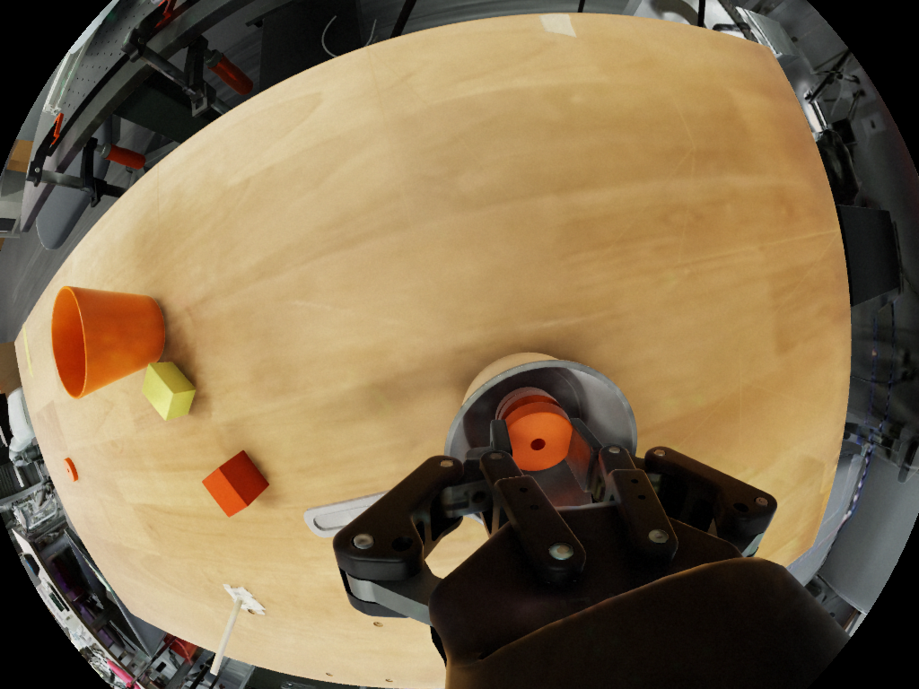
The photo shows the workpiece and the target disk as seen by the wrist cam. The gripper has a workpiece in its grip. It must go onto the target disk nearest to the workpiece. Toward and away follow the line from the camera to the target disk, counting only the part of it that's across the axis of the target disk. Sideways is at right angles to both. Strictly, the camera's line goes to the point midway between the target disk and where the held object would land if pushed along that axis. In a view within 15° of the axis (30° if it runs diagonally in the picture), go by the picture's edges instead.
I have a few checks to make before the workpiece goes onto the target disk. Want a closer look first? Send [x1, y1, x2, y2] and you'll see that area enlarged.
[460, 360, 580, 480]
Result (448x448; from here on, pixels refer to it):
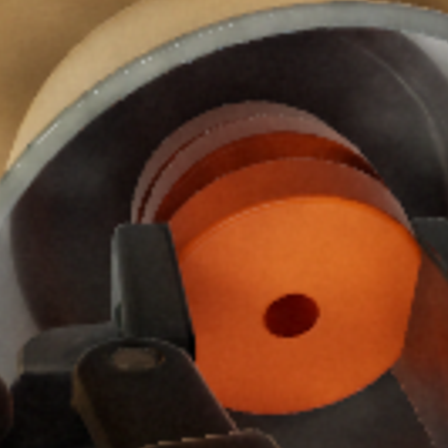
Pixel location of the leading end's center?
(281, 269)
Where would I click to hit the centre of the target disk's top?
(276, 258)
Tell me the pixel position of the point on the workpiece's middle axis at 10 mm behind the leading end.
(294, 314)
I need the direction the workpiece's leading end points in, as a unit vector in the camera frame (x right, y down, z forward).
[0.03, -0.36, 0.93]
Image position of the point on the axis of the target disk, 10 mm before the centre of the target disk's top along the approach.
(289, 285)
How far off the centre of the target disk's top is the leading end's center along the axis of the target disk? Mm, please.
4.7 mm
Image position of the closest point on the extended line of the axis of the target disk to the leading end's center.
(282, 270)
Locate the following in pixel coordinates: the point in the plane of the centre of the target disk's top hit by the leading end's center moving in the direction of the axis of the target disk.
(275, 257)
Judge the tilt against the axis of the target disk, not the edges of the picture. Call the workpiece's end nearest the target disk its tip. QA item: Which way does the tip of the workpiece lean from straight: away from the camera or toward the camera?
The tip leans 12.5° toward the camera.
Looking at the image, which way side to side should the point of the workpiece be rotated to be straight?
Left
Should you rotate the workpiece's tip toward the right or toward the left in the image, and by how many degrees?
Toward the left, 5.7°
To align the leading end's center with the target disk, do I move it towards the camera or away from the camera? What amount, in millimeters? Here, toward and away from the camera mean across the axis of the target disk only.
0.2 mm away
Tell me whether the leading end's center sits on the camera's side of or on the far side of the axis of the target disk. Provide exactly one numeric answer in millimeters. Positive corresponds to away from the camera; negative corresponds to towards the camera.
-0.2
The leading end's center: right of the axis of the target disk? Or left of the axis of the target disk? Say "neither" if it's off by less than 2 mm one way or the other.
neither
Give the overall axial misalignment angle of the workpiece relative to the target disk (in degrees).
13.7
